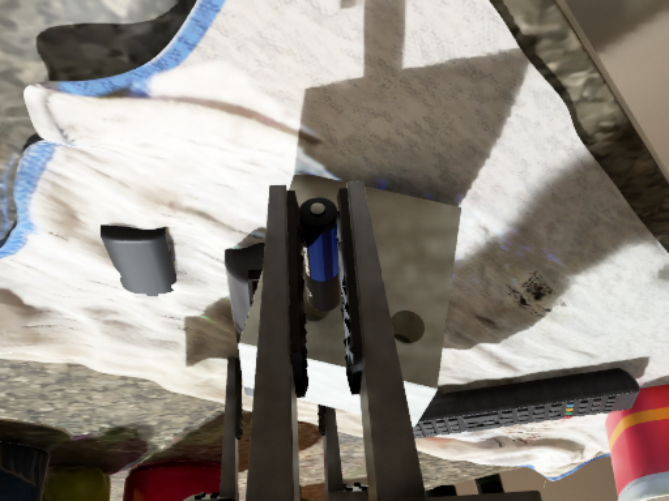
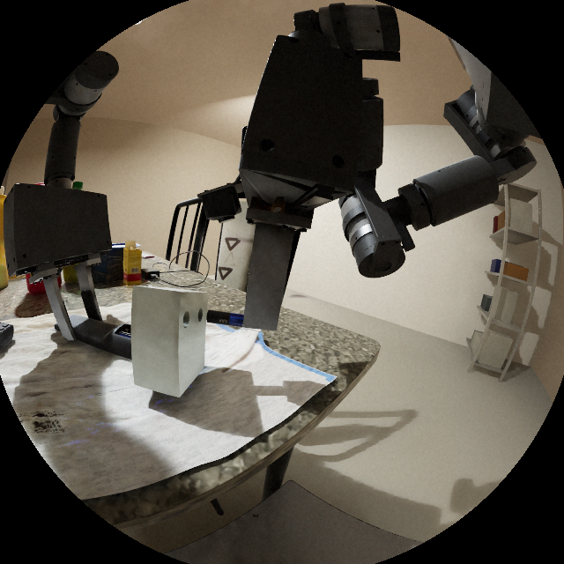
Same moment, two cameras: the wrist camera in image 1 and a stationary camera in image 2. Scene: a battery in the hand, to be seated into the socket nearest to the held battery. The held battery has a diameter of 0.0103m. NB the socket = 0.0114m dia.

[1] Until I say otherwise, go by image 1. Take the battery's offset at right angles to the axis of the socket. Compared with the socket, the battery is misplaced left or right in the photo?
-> Right
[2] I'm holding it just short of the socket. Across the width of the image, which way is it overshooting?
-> To the right.
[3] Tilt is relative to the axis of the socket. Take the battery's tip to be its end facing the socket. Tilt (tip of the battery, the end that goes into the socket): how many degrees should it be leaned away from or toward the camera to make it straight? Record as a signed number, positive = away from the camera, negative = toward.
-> 3°
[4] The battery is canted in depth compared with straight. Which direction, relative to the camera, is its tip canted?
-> Toward the camera
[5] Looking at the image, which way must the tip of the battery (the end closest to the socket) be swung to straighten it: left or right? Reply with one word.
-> left
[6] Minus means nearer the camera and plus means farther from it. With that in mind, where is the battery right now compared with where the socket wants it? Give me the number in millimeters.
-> -1.0 mm
